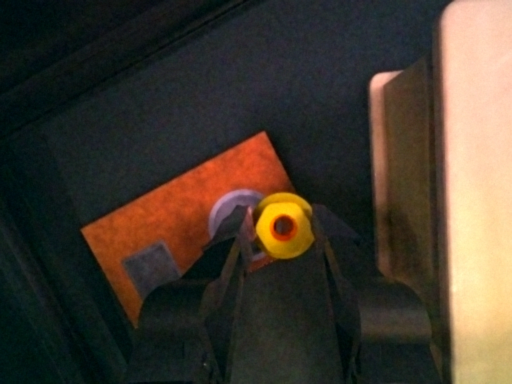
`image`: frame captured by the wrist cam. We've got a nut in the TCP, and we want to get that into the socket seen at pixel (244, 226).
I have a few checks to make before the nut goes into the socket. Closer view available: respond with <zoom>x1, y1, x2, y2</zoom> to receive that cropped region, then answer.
<zoom>180, 110, 390, 320</zoom>
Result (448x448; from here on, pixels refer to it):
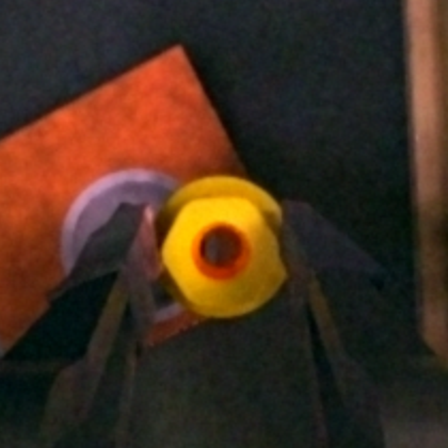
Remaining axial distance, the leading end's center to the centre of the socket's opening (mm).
Unclear from nearly end-on: about 21 to 43 mm. A side view would settle it.
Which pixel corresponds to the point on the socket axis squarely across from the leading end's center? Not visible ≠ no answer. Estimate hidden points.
(126, 267)
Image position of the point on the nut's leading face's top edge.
(221, 175)
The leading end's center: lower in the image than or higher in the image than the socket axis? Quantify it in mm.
higher, 6 mm
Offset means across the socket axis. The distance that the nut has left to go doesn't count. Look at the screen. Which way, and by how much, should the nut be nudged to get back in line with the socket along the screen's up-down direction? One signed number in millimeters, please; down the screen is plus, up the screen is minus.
+6 mm
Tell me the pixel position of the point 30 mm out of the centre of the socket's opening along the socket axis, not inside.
(124, 270)
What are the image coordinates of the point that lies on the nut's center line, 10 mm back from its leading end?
(220, 250)
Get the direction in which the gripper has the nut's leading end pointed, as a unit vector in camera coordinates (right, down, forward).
[0.10, -0.01, 1.00]
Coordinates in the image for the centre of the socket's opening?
(138, 247)
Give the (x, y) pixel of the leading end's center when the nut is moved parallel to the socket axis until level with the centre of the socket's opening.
(220, 228)
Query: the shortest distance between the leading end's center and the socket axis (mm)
24 mm
